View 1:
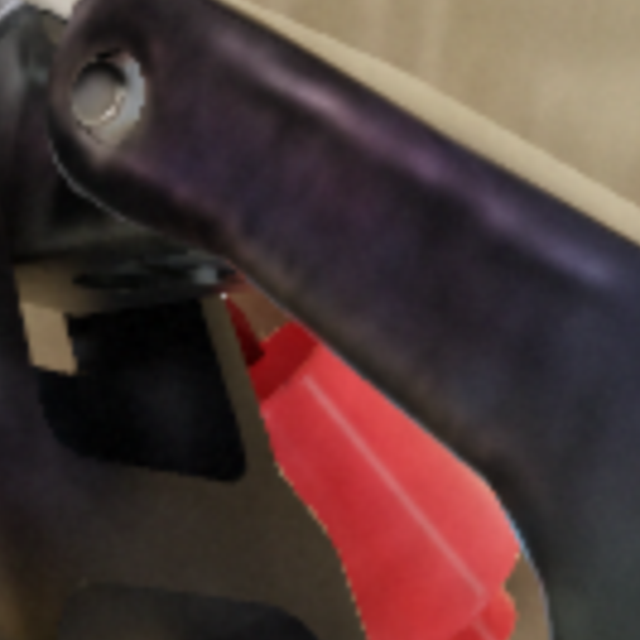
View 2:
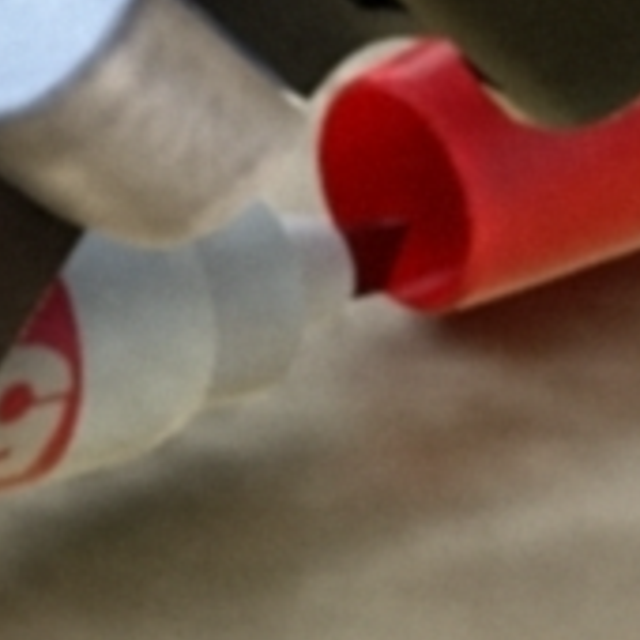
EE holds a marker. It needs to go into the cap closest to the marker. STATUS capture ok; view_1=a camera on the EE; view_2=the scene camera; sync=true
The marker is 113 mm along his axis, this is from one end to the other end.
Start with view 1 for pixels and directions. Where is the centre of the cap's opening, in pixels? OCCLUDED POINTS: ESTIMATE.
(264, 371)

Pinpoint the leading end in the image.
(253, 357)

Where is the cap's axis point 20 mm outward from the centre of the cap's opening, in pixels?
(116, 192)

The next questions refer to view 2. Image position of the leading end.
(399, 238)

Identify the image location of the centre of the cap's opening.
(396, 195)

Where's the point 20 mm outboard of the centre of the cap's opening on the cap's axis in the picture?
(143, 304)

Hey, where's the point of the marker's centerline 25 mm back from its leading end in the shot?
(74, 309)

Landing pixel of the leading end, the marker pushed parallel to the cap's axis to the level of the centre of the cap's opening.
(409, 233)

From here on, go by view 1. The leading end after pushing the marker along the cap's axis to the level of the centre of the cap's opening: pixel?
(260, 364)

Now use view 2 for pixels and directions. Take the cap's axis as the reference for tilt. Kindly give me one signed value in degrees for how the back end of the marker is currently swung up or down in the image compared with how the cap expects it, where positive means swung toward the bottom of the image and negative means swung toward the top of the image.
-9°

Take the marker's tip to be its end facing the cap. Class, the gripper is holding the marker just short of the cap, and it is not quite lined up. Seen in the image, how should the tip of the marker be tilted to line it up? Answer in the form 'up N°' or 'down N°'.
up 9°

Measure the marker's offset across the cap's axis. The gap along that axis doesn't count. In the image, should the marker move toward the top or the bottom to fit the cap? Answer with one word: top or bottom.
top

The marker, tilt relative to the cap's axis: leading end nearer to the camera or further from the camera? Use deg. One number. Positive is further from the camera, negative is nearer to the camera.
4
